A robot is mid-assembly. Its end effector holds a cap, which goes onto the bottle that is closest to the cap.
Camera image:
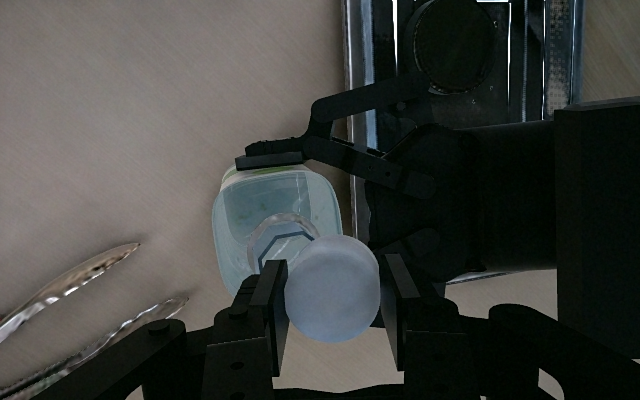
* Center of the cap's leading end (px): (335, 276)
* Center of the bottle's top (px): (294, 266)
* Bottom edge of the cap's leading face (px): (335, 317)
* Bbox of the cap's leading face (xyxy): [291, 234, 379, 316]
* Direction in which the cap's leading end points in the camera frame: [0.01, -0.21, 0.98]
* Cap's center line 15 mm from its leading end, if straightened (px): (349, 290)
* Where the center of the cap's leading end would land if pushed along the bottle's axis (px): (328, 269)

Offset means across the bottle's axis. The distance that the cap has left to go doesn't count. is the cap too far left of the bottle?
no

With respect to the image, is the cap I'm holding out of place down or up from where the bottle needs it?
down

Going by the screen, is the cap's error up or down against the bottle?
The error is down on the screen.

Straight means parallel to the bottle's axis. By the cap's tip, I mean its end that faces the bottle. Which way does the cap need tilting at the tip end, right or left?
Left

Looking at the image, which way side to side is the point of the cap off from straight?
Right

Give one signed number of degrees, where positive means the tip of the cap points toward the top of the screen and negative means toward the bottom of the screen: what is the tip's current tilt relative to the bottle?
2

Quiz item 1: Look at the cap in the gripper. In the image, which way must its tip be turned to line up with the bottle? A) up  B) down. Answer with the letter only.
B
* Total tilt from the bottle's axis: 16 deg
